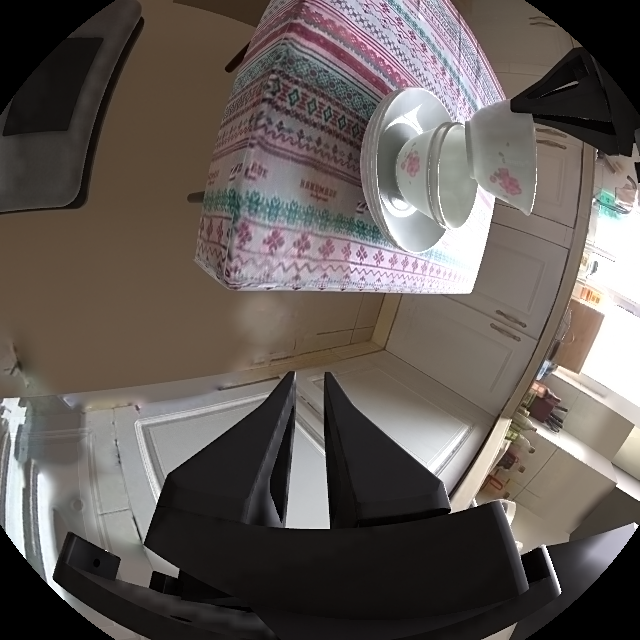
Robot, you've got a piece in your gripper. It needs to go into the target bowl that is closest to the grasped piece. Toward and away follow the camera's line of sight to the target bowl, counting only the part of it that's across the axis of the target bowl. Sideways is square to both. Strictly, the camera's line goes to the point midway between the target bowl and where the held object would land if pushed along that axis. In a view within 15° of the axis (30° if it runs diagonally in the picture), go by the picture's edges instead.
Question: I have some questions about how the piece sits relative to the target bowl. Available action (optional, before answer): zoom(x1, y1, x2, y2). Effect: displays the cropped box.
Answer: zoom(270, 0, 590, 320)
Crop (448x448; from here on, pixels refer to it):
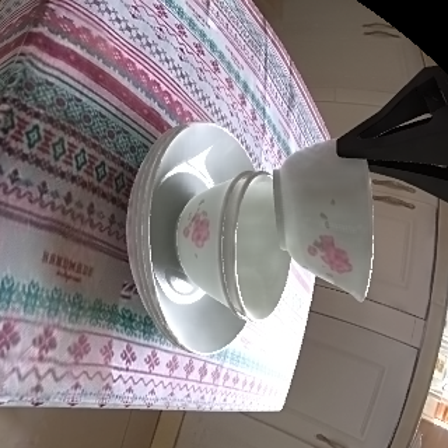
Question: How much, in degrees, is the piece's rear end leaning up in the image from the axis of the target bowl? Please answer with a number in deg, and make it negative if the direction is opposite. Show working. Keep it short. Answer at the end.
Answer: Leading end at (278, 209)
50 mm back along its center line: (355, 215)
If it were straight, that would be at (354, 220)
The difference has a component of 6.1 px up in the image
At about 1.59 px/mm, that's 6.1 / 1.59 = 3.8 mm
Its rear end leans asin(3.8 / 50) = 4° that way, so its leading end points down in the image
So: 4
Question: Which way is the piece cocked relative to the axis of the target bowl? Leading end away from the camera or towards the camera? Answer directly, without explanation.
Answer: Towards
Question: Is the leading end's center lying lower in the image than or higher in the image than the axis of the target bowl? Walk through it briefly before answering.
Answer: Leading end at (278, 209), target bowl at (268, 248)
Gap along the axis ≈ 11.3 mm
Pushed straight in, it lands at (262, 207)
Its miss has a component of 40.2 px up in the image
Scale that way ≈ 1.44 px/mm
Offset = 40.2 / 1.44 = 27.9 mm
So: Higher
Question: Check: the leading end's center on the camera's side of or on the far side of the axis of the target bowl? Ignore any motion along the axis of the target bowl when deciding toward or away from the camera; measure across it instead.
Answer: Camera's side
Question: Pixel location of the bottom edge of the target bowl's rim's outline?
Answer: (264, 318)
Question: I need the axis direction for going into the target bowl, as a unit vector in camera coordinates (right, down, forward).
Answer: [-0.63, -0.39, 0.68]
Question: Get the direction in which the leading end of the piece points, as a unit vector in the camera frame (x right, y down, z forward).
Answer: [-0.79, -0.21, 0.57]
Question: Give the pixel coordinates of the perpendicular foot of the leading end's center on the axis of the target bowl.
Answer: (283, 250)
